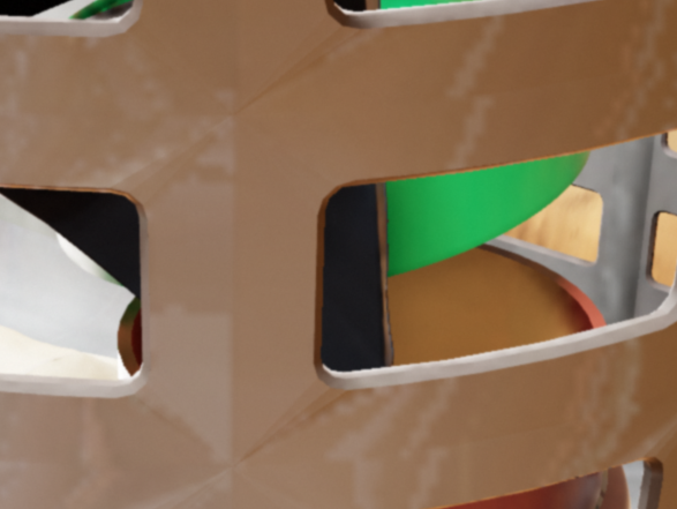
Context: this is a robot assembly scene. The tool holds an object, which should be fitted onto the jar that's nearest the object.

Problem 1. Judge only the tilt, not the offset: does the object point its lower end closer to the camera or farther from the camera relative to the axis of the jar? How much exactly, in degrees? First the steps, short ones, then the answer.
If it were straight, the object would be seen about 66° from end-on
It's seen about 67° from end-on
Its top leans 67 - 66 = 1° farther from the camera, so its lower end points closer to the camera
So: Closer, 1°

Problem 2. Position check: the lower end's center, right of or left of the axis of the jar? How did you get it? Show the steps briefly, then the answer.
Lower end at (320, 173), jar at (362, 331)
Gap along the axis ≈ 13.5 mm
Pushed straight on, it lands at (320, 270)
Its miss has a component of 42.2 px left
Scale that way ≈ 8.13 px/mm
Offset = 42.2 / 8.13 = 5.2 mm
So: Left

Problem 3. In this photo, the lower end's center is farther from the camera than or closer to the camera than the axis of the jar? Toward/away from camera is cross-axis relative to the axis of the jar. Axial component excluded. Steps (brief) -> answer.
Lower end at (320, 173), jar at (362, 331)
Gap along the axis ≈ 13.5 mm
Pushed straight on, it lands at (320, 270)
Its miss has a component of 60.3 px farther from the camera
Scale that way ≈ 3.67 px/mm
Offset = 60.3 / 3.67 = 16.4 mm
So: Farther

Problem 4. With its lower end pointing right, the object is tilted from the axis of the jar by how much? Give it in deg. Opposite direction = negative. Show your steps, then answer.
Lower end at (320, 173)
10 mm back along its center line: (306, 99)
If it were straight, that would be at (321, 98)
The difference has a component of 14.5 px left
At about 8.19 px/mm, that's 14.5 / 8.19 = 1.8 mm
Its top leans asin(1.8 / 10) = 10° that way, so its lower end points right
So: +10

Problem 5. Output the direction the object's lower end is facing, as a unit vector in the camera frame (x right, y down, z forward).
[0.20, 0.89, 0.41]

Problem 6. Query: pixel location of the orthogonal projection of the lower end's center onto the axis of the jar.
(363, 229)

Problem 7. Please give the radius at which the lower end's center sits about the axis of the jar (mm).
17.2 mm
